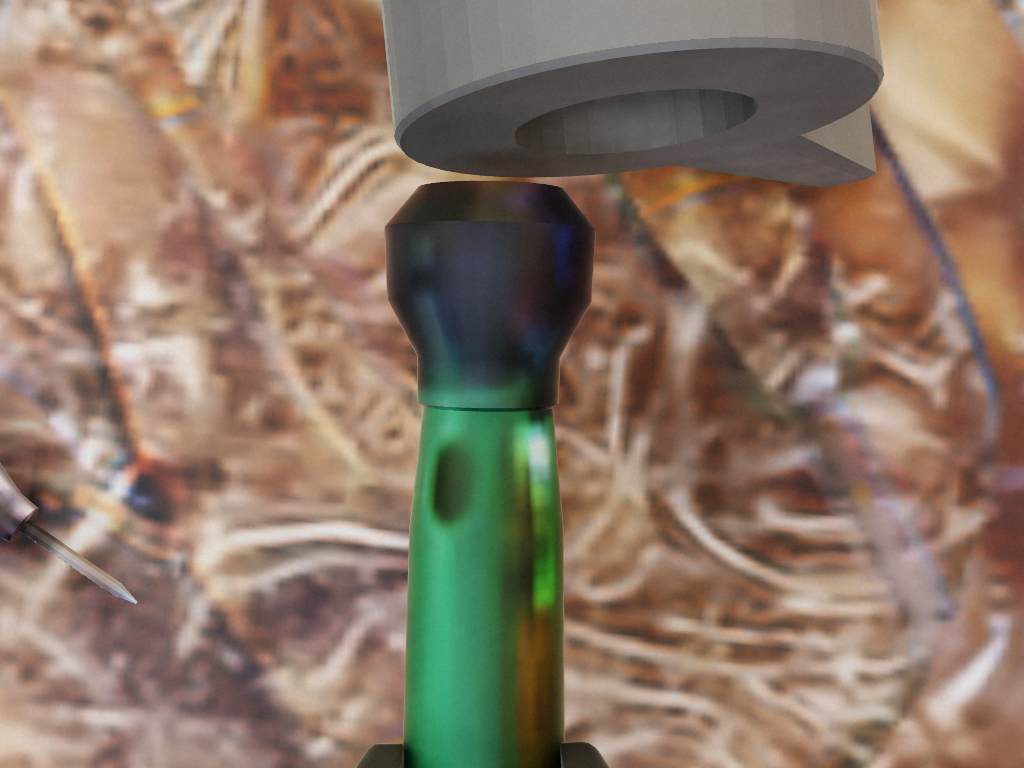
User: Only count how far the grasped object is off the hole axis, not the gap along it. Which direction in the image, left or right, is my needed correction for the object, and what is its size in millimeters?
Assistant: Right, 13.6 mm
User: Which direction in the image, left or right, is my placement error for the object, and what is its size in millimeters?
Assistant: Left, 13.6 mm
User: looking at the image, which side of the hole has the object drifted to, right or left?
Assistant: left
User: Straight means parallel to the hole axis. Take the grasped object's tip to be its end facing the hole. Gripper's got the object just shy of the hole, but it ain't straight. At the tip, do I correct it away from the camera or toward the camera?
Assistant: Away
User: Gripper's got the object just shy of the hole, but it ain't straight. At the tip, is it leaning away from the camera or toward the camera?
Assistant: Toward
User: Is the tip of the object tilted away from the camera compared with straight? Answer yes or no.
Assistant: no
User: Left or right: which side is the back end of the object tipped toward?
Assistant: Left
